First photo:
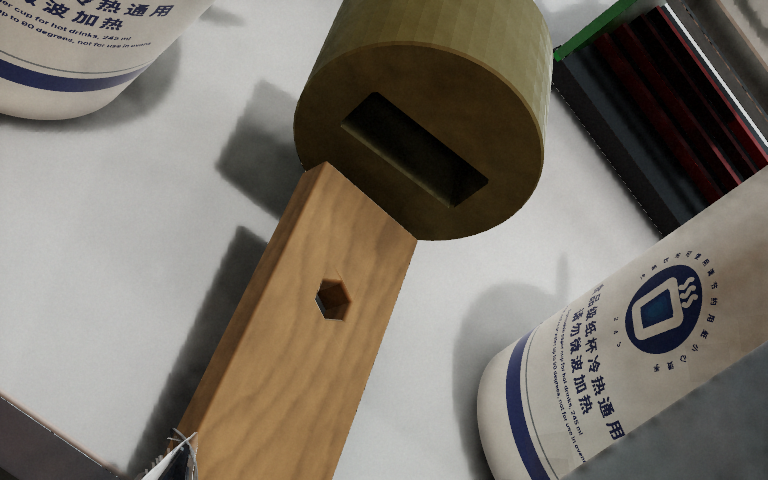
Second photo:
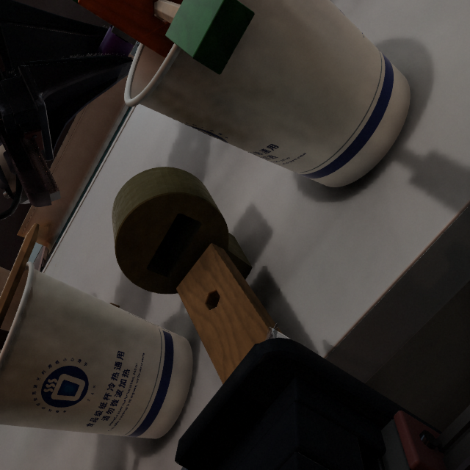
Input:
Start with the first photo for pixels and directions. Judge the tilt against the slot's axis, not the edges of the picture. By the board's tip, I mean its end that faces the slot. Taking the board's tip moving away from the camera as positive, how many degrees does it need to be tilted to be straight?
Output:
8°

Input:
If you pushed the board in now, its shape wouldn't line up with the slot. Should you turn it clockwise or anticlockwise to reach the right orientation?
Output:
Turn it anticlockwise.

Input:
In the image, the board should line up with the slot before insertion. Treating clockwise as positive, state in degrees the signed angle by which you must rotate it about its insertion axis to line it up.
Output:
-7°

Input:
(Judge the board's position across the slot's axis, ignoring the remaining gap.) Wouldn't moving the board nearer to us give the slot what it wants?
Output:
Yes

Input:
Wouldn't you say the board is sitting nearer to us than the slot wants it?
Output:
No

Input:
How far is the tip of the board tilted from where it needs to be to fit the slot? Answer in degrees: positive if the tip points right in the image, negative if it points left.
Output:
+5°

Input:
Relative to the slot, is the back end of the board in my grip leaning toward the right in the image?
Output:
No

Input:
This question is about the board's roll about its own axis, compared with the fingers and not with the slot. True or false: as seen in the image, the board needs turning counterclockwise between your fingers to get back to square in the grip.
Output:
True

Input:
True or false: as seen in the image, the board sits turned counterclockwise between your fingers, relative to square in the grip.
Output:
False

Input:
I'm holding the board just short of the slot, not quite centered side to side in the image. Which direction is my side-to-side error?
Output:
Leftward.

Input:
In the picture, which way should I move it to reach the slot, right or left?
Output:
right

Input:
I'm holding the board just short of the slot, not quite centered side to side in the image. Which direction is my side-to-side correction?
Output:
Rightward.
